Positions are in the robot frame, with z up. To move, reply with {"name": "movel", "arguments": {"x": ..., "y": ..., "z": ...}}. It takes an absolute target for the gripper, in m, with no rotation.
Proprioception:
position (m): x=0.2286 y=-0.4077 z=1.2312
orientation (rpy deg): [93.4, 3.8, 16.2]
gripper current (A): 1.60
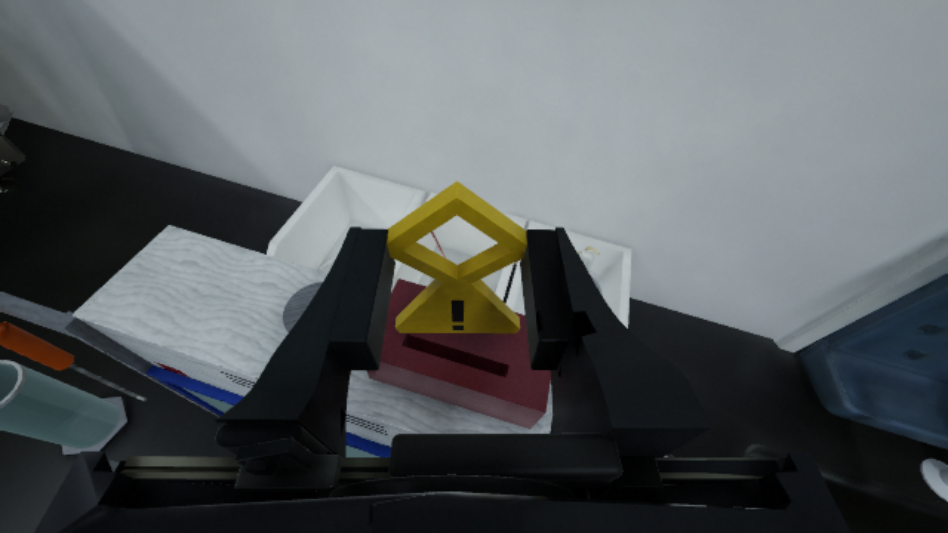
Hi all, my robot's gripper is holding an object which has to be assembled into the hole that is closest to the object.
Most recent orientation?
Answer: [93.4, 3.8, 16.2]
